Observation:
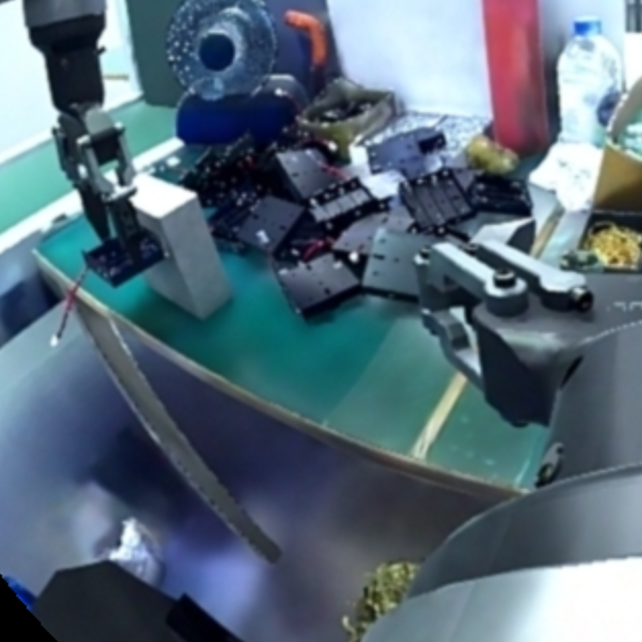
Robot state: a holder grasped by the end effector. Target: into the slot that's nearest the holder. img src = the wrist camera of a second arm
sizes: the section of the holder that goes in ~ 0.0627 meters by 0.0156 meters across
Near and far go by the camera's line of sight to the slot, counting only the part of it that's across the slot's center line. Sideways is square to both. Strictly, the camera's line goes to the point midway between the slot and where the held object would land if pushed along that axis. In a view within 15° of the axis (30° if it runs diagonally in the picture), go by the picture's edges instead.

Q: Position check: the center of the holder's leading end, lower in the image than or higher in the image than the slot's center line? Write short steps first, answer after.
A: Leading end at (147, 240), slot at (146, 236)
Gap along the axis ≈ 2.3 mm
Pushed straight in, it lands at (149, 239)
Its miss has a component of 3.8 px down in the image
Scale that way ≈ 1.17 px/mm
Offset = 3.8 / 1.17 = 3.2 mm
=> lower

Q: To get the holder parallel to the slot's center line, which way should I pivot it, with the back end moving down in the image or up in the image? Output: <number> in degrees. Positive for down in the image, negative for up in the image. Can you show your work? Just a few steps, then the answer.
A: Leading end at (147, 240)
50 mm back along its center line: (104, 264)
If it were straight, that would be at (105, 268)
The difference has a component of 3.8 px up in the image
At about 1.24 px/mm, that's 3.8 / 1.24 = 3.1 mm
Its back end leans asin(3.1 / 50) = 4° that way, so its leading end points down in the image
=> 4

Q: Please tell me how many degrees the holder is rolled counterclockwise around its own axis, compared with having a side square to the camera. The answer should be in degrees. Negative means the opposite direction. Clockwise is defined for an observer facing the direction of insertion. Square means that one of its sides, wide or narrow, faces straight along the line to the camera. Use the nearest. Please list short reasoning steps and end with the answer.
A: Across its leading end, its midline runs from (144, 232) to (149, 248)
Square to the camera, that would run from (143, 232) to (151, 248)
So it's rolled about 25° clockwise
=> -25

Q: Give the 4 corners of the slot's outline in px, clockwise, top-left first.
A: (127, 217), (159, 234), (168, 256), (135, 237)

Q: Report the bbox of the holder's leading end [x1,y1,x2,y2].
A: [129, 223, 166, 258]

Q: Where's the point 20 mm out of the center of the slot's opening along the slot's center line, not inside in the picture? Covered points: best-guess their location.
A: (130, 247)
